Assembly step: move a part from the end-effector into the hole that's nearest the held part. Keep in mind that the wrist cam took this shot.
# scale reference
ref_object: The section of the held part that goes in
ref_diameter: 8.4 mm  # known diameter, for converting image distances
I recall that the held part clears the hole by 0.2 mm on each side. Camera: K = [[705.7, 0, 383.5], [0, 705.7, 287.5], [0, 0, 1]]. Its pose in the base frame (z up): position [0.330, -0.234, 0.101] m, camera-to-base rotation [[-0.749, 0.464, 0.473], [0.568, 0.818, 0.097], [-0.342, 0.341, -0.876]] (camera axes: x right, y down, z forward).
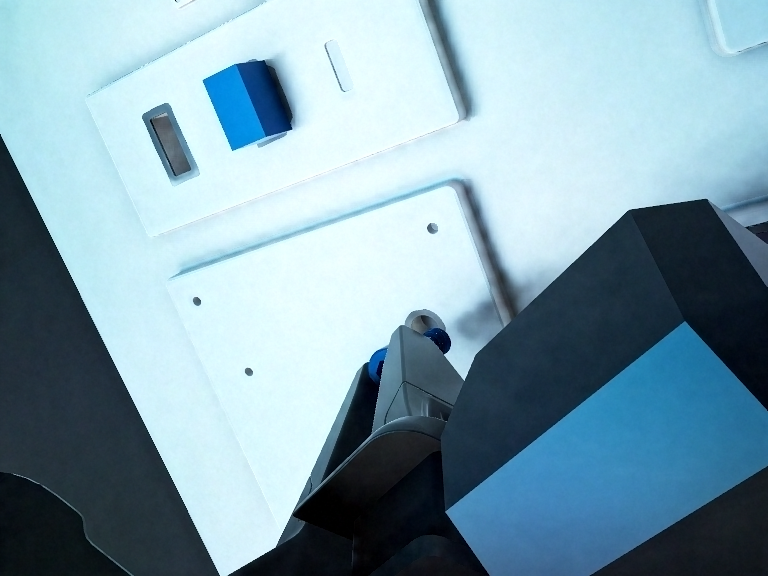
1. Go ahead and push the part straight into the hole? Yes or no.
No. Tilt the part's tail end 12° right and 6° toward the bottom of the picture, pivoting on its leading end. Move the part 7.3 mm left and 1.7 mm toward the bottom of the picture. Then guide it straight in.
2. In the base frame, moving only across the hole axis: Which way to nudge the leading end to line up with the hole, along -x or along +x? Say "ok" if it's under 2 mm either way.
+x
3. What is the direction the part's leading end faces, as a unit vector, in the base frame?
[-0.10, 0.21, -0.97]
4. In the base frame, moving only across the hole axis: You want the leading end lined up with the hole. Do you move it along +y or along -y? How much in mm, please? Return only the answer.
-y, 3.1 mm
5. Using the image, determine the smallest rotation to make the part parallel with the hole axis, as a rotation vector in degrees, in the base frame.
[-12, -6, 0]
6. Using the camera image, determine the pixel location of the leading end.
(438, 341)
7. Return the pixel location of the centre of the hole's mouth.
(424, 328)
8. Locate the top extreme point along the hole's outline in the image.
(425, 315)
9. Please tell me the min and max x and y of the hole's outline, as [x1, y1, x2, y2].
[411, 315, 438, 341]
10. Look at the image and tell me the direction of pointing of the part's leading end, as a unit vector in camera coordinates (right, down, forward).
[0.52, -0.21, 0.83]
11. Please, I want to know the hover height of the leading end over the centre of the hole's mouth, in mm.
10.6 mm
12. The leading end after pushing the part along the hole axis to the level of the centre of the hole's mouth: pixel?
(448, 326)
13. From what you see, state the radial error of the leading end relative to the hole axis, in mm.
7.5 mm
